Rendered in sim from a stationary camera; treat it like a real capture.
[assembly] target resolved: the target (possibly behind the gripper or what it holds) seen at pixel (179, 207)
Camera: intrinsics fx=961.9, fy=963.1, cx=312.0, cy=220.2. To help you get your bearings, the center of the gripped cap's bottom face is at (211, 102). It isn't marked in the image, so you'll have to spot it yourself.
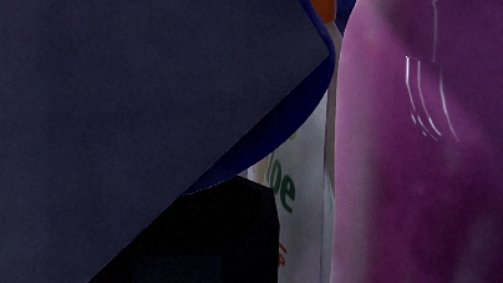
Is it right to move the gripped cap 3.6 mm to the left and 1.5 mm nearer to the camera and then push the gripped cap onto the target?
Not yet. Swing the gripped cap's top 28 degrees to the right and 13 degrees further from the camera, pivoting on its bottom. Then make that move, and slide it straight on.
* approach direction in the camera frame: [-0.05, 0.89, 0.46]
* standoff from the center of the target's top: 11.5 mm
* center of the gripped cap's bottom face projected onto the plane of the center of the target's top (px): (211, 200)
